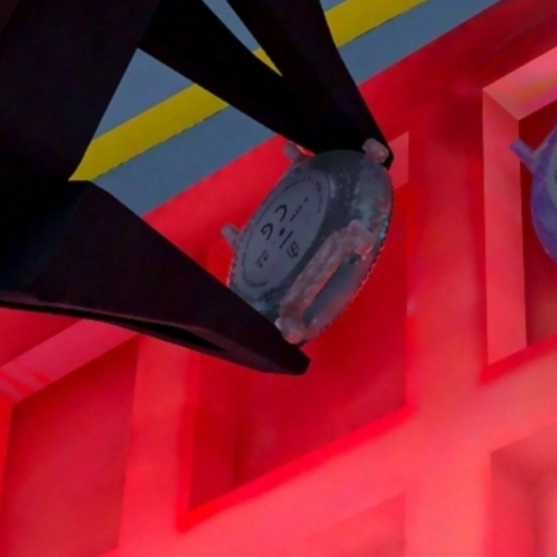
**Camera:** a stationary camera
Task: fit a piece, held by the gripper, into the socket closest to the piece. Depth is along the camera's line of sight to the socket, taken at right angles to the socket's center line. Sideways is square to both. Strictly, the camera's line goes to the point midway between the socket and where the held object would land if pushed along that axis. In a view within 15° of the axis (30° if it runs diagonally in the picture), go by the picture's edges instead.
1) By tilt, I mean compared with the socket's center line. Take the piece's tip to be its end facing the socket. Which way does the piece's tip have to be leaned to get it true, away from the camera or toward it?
Away

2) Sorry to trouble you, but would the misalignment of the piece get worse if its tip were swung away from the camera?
No
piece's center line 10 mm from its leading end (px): [285, 234]
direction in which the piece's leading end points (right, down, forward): [0.74, 0.46, 0.49]
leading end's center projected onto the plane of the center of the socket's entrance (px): [342, 272]

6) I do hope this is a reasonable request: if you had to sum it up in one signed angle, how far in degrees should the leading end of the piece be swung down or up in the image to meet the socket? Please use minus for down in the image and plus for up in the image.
-4.1°
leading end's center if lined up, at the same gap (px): [283, 307]
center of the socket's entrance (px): [300, 319]
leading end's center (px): [325, 259]
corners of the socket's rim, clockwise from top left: [208, 246], [411, 129], [408, 406], [186, 516]
